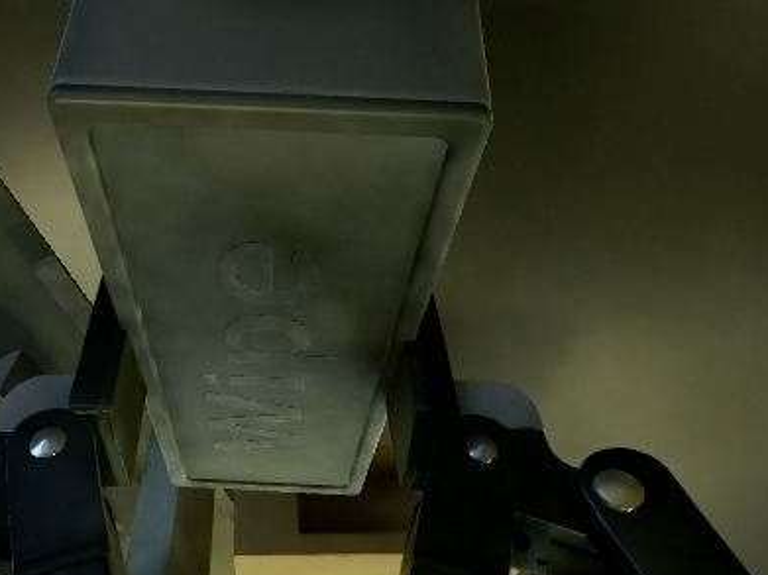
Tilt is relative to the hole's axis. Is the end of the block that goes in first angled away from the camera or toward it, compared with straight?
away
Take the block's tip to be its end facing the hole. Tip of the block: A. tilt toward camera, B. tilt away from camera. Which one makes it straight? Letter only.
A
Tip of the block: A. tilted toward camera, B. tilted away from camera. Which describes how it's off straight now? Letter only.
B
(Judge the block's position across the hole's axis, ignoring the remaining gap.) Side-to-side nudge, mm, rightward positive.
33.1 mm
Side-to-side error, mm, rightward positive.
-33.1 mm
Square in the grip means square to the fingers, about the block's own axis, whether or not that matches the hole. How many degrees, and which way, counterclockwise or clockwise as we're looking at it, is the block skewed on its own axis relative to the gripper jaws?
3 degrees clockwise
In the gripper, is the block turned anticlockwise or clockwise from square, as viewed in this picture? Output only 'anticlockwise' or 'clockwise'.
clockwise
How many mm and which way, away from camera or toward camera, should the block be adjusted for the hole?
7.2 mm away from the camera.
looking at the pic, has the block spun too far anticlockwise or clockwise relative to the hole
clockwise
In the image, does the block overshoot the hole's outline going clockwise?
Yes.
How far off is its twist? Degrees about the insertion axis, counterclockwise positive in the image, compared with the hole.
-3
